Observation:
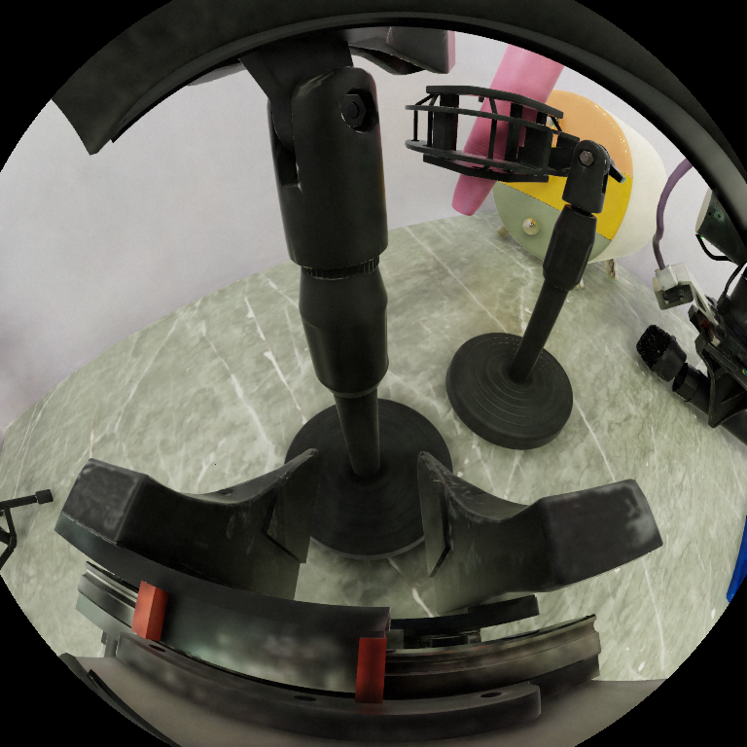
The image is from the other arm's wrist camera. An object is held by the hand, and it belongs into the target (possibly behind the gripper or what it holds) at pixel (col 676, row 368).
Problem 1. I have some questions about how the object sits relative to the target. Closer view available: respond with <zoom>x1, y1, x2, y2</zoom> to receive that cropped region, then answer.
<zoom>620, 330, 720, 430</zoom>
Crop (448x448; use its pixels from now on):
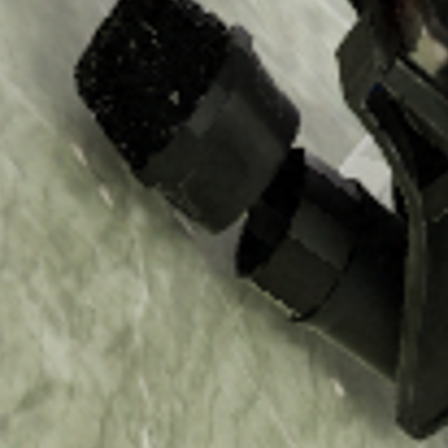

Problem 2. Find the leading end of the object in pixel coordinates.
(269, 212)

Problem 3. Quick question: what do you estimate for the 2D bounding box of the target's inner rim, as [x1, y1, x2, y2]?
[209, 111, 299, 234]

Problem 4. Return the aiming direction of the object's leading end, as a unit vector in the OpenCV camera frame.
[-0.72, -0.45, 0.53]

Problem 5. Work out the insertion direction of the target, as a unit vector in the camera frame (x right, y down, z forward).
[-0.56, -0.65, 0.51]

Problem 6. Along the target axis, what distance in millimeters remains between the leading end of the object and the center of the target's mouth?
9.9 mm

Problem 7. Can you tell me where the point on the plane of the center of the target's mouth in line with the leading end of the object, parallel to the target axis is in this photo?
(245, 186)

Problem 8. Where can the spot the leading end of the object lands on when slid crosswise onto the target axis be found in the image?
(278, 198)

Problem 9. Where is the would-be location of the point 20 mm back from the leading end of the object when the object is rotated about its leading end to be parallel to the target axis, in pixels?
(316, 264)

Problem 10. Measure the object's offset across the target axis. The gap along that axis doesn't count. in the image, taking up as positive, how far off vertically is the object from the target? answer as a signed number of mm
-4.3 mm

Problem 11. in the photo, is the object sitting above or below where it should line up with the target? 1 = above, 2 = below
2

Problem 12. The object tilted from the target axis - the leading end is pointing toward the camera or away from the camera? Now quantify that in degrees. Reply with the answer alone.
8 degrees toward

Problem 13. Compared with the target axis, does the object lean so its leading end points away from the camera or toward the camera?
toward

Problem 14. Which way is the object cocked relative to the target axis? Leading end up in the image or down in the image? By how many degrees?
12 degrees down

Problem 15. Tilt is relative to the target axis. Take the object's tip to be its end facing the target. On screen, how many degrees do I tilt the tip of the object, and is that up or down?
12°, up
